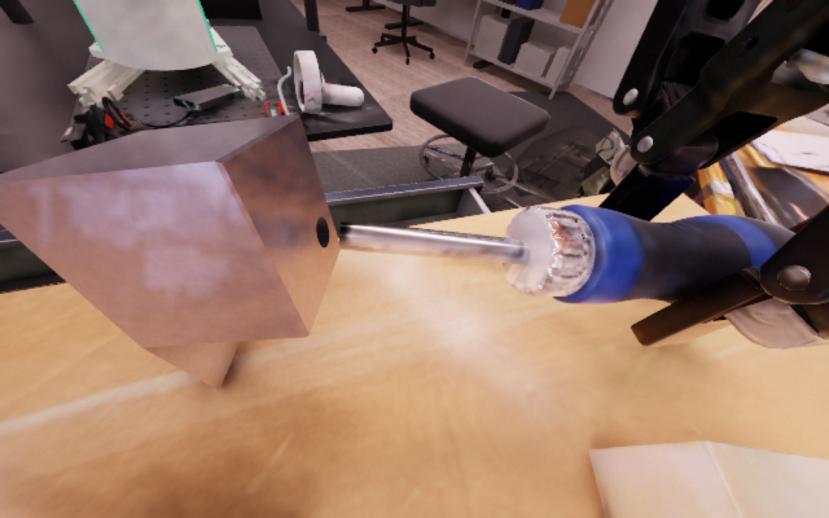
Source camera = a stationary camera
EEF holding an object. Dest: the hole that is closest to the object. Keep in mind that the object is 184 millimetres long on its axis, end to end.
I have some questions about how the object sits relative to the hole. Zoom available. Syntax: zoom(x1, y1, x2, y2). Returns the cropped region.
zoom(270, 150, 430, 310)
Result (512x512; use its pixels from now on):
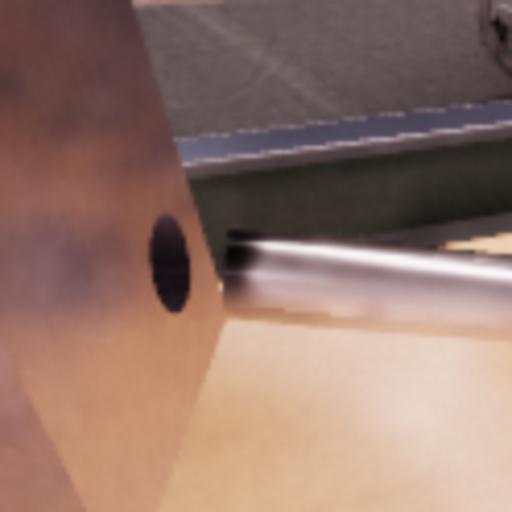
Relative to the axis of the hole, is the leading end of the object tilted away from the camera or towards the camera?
Towards
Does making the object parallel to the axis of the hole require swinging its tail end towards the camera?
Yes
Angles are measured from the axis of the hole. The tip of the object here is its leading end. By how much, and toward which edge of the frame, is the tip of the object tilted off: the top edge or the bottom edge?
10° toward the top edge
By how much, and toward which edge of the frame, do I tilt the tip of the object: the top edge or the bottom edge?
10° toward the bottom edge
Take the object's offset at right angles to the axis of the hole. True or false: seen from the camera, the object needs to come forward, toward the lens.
False
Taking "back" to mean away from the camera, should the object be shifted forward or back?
back
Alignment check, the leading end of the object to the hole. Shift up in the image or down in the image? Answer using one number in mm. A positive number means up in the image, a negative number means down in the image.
1
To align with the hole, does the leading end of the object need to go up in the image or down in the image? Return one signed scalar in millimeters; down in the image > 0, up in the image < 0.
-1
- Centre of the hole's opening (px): [171, 264]
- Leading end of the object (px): [224, 273]
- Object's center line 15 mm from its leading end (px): [399, 288]
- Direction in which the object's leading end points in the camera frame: [-0.97, -0.07, -0.24]
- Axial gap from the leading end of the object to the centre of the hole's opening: 6 mm
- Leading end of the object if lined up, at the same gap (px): [233, 258]
